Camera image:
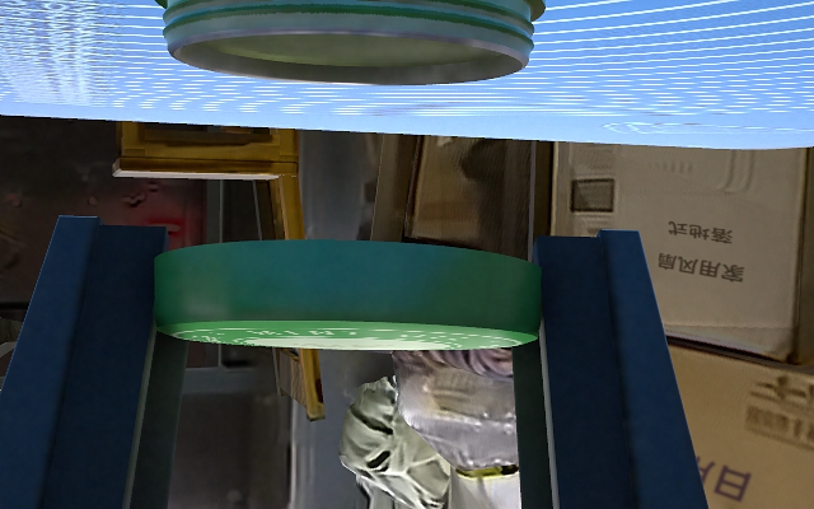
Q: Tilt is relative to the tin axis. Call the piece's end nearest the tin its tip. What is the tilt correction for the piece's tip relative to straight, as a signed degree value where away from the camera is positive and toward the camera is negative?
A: -12.2°
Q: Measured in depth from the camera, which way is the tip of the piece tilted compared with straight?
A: Away from the camera
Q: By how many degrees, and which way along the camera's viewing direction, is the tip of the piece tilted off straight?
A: 12.2° away from the camera
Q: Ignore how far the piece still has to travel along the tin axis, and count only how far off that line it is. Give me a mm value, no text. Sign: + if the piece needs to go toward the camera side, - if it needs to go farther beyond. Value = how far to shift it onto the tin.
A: 5
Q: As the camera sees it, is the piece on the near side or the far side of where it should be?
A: the far side
